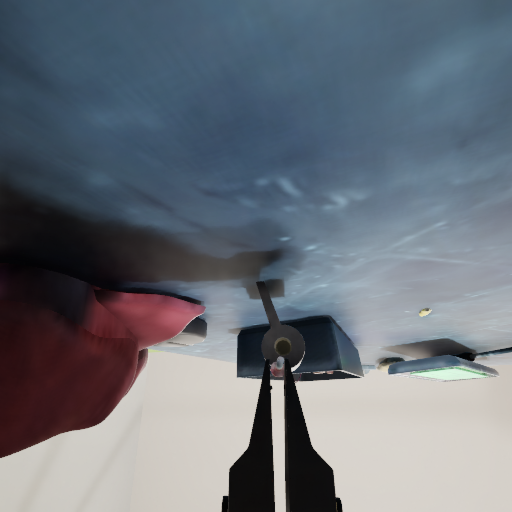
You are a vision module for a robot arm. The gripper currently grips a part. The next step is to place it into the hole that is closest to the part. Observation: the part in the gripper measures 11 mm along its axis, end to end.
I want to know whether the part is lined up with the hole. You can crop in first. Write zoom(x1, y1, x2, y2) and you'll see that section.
zoom(200, 320, 320, 440)
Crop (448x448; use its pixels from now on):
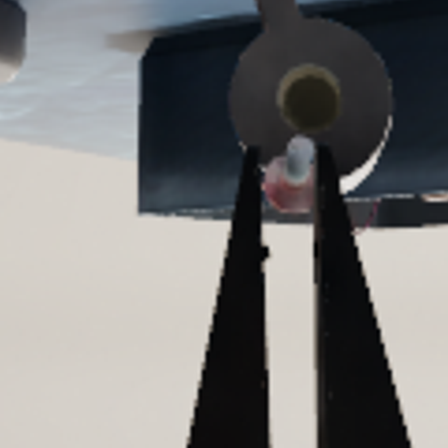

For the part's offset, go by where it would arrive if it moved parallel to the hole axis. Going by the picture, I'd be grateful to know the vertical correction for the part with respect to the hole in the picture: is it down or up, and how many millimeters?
Up, 9 mm

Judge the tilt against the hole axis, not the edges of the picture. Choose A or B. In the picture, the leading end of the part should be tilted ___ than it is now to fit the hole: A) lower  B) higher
B

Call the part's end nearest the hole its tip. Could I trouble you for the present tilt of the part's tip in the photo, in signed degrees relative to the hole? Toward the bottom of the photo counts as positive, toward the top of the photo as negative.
+18°

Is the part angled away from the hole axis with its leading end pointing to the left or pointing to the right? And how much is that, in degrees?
Left, 8°

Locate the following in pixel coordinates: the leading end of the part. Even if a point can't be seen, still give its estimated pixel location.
(290, 189)

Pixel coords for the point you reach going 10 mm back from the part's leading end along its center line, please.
(300, 151)

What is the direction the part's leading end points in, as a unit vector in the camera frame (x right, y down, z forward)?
[-0.04, 0.64, 0.77]

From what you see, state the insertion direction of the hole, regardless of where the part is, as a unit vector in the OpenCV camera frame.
[0.10, 0.38, 0.92]

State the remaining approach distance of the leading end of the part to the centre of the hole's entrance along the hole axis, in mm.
Unclear from nearly end-on: roughly 0 to 5 mm. A side view would settle it.

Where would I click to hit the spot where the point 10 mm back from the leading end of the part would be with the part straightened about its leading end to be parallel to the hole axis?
(286, 184)

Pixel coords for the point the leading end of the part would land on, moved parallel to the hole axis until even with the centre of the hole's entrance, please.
(291, 191)
